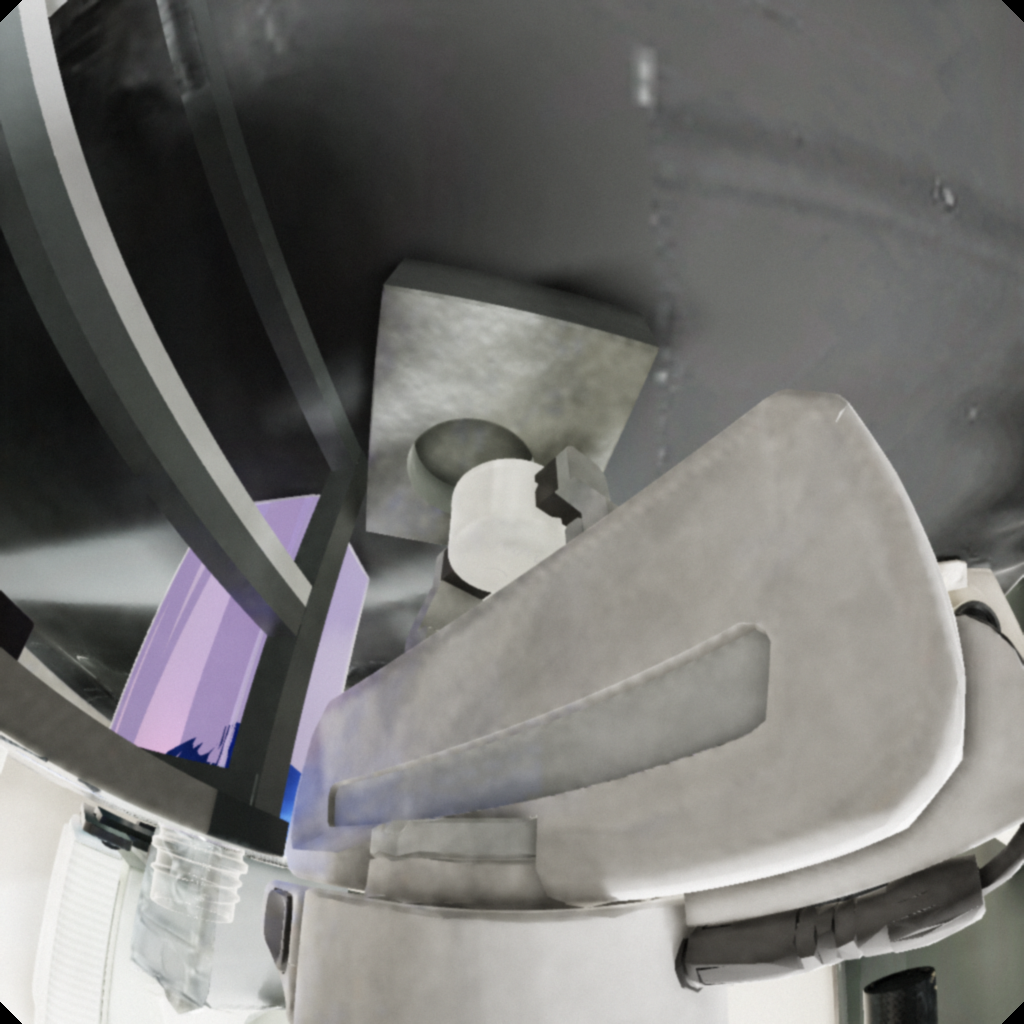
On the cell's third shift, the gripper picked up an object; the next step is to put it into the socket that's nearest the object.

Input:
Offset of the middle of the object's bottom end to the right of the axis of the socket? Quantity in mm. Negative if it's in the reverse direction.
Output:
14.6
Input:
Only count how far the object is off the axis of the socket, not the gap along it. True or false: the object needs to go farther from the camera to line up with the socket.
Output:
False
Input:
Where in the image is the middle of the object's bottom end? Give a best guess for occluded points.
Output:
(510, 503)
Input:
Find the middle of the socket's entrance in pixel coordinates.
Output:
(470, 472)
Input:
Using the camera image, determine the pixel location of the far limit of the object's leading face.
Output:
(505, 542)
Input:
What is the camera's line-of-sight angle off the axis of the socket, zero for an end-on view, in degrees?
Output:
40°
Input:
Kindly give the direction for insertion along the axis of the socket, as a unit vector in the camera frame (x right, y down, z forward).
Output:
[0.02, -0.70, 0.71]
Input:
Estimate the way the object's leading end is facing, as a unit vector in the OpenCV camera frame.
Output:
[0.01, -0.70, 0.71]
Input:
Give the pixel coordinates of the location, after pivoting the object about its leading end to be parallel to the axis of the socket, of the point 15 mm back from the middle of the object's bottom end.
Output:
(509, 535)
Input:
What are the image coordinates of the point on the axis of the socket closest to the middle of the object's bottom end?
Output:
(469, 484)
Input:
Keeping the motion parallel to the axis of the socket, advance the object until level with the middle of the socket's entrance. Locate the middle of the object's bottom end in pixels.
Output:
(510, 490)
